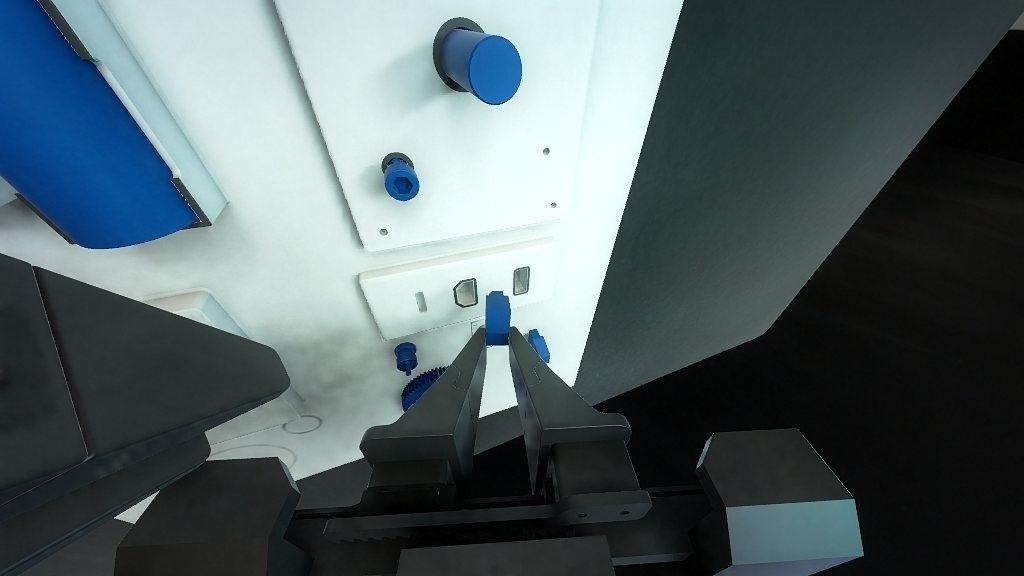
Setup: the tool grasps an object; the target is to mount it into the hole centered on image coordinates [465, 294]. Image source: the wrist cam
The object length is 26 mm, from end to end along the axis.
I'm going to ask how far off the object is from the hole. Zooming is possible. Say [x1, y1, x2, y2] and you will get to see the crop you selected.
[430, 240, 560, 370]
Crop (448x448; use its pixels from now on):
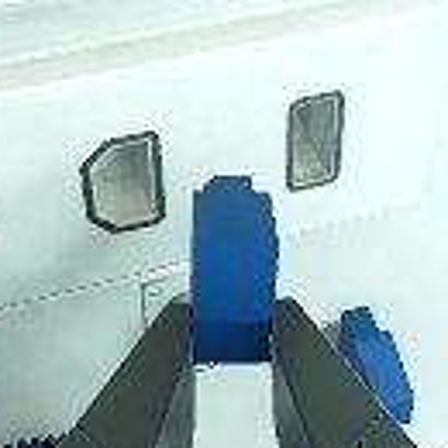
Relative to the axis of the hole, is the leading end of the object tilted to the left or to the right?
right
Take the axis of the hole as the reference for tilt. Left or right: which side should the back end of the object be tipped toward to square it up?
Right
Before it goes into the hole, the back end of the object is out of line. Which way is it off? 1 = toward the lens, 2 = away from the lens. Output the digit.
1
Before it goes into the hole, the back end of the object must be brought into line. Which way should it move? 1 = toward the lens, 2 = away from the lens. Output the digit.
2
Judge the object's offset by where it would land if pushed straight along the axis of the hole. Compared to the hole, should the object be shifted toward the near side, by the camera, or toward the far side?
Toward the far side, 2.1 mm.
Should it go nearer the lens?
No
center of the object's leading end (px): (225, 218)
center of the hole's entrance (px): (123, 186)
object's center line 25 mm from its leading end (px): (233, 300)
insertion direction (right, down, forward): [-0.34, -0.63, 0.70]
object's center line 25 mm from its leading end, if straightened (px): (276, 328)
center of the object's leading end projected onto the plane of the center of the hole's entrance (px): (193, 148)
